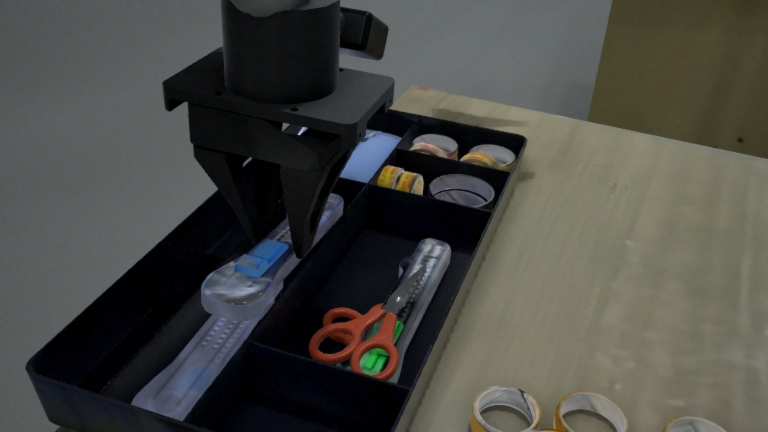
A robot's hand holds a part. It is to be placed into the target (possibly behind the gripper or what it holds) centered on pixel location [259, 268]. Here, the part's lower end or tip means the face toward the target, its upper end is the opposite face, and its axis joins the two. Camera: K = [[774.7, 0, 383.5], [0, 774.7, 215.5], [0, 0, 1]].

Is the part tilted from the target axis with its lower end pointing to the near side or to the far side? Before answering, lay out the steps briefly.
If it were straight, the part would be seen about 55° from end-on
It's seen about 60° from end-on
Its upper end leans 60 - 55 = 5° to the far side, so its lower end points to the near side
So: Near side
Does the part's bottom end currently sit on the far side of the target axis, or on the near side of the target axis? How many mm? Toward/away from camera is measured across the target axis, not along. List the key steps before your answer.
Lower end at [278, 252], target at [259, 268]
Gap along the axis ≈ 9.0 mm
Pushed straight in, it lands at [278, 265]
Its miss has a component of 2.6 px to the far side
Scale that way ≈ 1.02 px/mm
Offset = 2.6 / 1.02 = 2.5 mm
So: 2.5 mm to the far side
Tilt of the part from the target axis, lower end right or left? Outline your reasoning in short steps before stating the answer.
Lower end at [278, 252]
10 mm back along its center line: [279, 237]
If it were straight, that would be at [278, 238]
The difference has a component of 1.1 px right
At about 1.77 px/mm, that's 1.1 / 1.77 = 0.6 mm
Its upper end leans asin(0.6 / 10) = 3° that way, so its lower end points left
So: Left
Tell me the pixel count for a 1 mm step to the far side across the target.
1.0
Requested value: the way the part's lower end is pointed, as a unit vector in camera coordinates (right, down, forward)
[-0.10, 0.89, 0.45]
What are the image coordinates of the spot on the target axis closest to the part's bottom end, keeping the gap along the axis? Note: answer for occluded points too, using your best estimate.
[258, 256]
